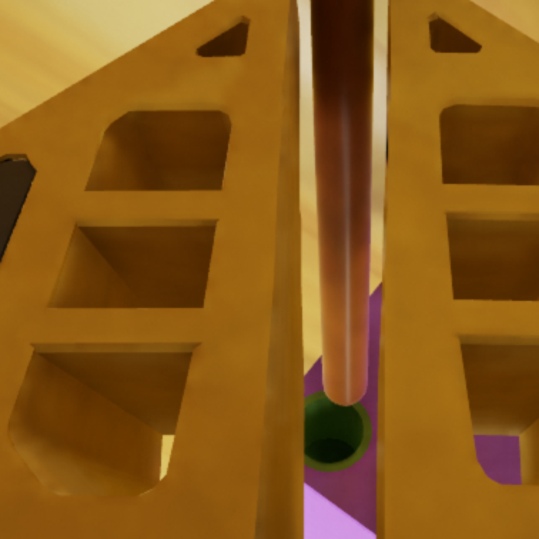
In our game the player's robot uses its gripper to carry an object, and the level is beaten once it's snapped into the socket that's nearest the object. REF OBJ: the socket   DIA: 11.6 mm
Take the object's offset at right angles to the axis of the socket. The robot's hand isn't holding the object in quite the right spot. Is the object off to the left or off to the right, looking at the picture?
It's off to the right.
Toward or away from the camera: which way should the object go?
Toward the camera
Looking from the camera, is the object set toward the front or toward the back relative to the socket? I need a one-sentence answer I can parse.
It is set toward the back.
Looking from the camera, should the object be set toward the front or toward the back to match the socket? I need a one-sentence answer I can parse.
It should be set toward the front.
